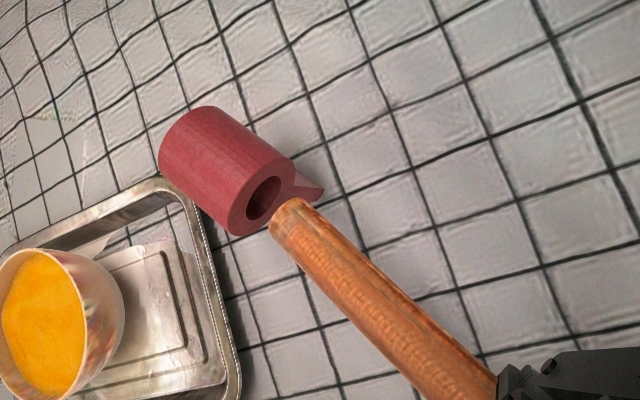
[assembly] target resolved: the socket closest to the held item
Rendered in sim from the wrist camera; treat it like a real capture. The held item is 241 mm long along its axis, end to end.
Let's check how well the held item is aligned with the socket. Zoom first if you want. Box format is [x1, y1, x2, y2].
[240, 140, 470, 370]
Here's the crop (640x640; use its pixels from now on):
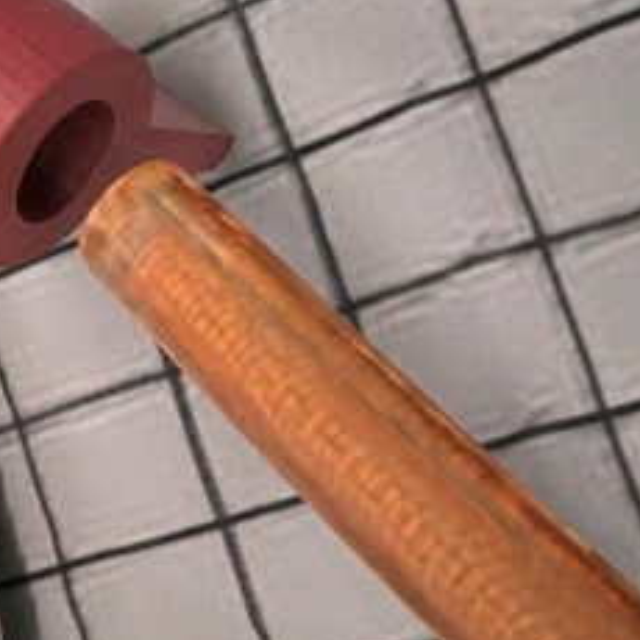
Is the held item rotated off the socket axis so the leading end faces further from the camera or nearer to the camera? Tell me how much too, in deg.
further, 5°
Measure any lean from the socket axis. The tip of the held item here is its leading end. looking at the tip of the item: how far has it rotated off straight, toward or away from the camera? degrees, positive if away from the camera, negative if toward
+5°
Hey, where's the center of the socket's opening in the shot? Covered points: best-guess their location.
(66, 162)
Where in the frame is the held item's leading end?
(126, 211)
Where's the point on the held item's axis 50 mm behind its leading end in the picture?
(320, 400)
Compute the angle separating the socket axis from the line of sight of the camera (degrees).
64°
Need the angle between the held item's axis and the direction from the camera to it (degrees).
62°
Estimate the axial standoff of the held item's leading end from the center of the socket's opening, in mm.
16 mm
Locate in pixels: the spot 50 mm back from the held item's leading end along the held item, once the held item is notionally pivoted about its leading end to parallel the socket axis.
(344, 382)
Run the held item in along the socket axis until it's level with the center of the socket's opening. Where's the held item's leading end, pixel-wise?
(65, 163)
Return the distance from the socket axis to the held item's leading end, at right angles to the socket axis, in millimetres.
0 mm
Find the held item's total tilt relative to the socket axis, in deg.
8°
